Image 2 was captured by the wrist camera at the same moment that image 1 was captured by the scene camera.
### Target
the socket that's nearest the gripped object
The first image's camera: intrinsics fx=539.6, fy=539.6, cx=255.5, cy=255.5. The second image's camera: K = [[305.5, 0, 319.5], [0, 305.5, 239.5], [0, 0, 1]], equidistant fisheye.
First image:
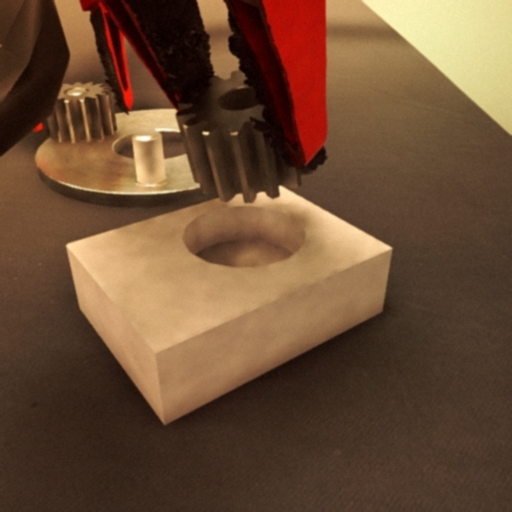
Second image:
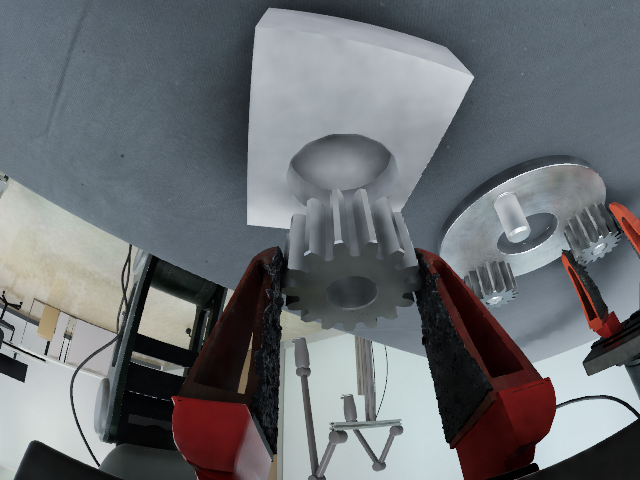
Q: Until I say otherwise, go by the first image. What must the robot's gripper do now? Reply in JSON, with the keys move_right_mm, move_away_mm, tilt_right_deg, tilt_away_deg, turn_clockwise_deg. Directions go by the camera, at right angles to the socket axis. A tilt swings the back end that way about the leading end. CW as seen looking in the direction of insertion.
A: {"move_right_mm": -3.9, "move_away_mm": -4.6, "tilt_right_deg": 9, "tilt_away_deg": 10, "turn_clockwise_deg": 0}
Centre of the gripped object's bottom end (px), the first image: [255, 165]
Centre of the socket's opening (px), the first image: [244, 233]
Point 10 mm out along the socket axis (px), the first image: [243, 208]
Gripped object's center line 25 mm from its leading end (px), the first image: [242, 97]
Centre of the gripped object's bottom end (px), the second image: [346, 238]
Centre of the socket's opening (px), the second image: [342, 179]
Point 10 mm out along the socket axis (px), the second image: [344, 198]
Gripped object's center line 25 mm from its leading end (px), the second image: [352, 293]
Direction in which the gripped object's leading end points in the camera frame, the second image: [0.00, -0.66, 0.75]
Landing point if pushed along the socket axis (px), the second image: [343, 190]
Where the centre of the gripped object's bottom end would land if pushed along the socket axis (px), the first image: [255, 227]
